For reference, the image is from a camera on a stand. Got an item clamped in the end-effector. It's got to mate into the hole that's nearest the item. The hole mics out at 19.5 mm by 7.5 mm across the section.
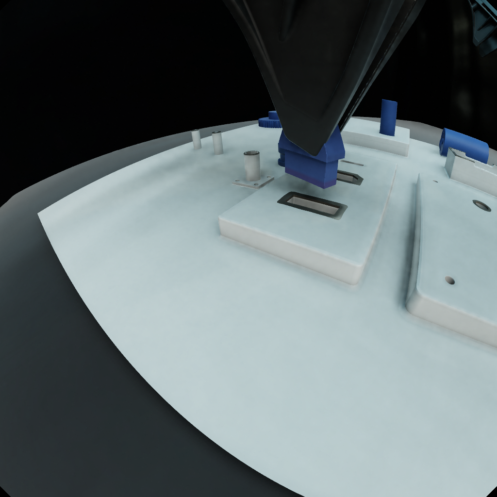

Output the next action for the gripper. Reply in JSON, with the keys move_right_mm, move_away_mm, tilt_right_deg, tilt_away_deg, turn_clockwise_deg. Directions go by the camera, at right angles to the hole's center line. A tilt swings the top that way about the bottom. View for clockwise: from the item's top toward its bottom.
{"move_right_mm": 1.6, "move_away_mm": -1.1, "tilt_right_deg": -1, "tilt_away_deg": 1, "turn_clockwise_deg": -19}

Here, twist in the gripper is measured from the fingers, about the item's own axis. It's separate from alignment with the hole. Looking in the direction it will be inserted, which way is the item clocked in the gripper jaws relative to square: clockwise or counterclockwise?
Clockwise

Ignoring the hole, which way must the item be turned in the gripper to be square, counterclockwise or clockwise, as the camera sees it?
It must be turned counterclockwise in the gripper.
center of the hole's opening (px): (312, 203)
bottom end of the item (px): (309, 178)
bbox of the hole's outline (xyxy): [284, 194, 340, 215]
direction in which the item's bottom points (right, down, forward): [0.06, 0.78, 0.62]
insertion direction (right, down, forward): [0.07, 0.79, 0.61]
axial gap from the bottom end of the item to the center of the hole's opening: 9.5 mm
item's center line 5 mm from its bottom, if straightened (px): (310, 164)
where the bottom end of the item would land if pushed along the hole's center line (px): (308, 202)
